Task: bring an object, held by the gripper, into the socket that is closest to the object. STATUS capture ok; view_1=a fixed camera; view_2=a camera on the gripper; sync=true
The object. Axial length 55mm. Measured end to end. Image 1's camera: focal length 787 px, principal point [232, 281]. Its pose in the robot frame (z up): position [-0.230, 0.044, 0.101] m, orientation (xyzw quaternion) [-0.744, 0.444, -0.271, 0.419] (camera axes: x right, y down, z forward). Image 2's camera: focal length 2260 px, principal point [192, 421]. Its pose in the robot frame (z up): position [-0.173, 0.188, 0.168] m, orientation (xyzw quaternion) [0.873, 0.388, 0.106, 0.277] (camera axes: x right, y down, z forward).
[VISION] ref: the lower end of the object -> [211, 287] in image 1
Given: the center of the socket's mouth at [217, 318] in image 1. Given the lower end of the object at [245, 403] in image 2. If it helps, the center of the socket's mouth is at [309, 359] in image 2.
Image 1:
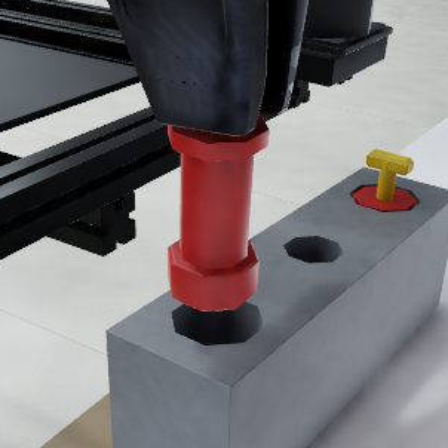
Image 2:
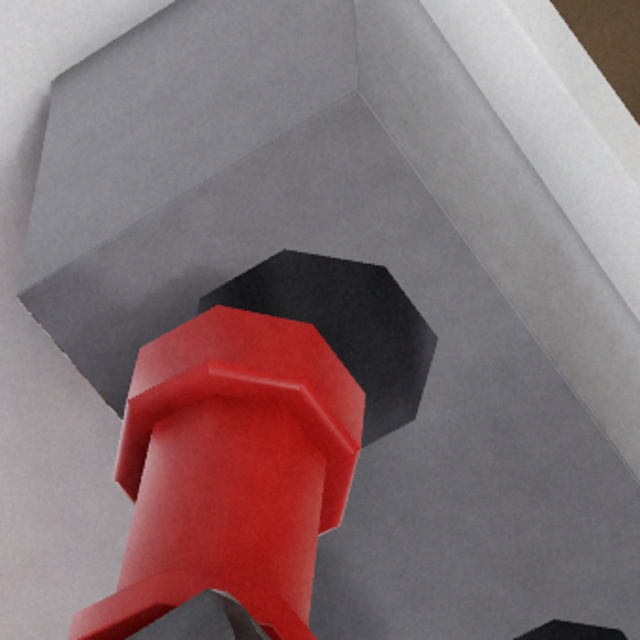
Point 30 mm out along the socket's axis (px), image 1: [220, 204]
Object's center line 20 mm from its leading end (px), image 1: [214, 210]
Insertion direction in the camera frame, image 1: [-0.03, 0.86, 0.50]
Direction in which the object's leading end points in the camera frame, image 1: [-0.05, 0.82, 0.57]
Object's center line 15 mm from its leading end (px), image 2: [227, 507]
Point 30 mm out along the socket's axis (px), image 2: [314, 567]
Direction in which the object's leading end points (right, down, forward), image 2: [0.11, -0.55, 0.83]
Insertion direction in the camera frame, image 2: [0.03, -0.57, 0.82]
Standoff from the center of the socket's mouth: 12.5 mm
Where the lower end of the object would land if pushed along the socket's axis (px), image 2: [246, 324]
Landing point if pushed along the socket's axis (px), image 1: [210, 334]
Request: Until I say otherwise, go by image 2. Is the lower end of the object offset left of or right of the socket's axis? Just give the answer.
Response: Left
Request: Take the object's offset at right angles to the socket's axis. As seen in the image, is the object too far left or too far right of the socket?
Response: Too far left
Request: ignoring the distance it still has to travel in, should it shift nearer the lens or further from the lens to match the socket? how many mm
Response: further from the lens, 3.7 mm
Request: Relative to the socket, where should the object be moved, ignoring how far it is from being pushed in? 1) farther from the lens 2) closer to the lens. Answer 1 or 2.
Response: 1
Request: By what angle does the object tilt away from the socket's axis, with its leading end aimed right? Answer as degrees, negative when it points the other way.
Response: 4.7
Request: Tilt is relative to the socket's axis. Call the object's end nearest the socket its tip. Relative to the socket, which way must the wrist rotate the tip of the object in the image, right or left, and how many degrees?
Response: Left, 4.7 degrees
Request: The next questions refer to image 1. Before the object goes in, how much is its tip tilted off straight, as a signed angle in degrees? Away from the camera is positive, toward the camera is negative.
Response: +4.7°
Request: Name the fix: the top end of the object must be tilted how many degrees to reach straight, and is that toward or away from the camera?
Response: 4.7 degrees away from the camera
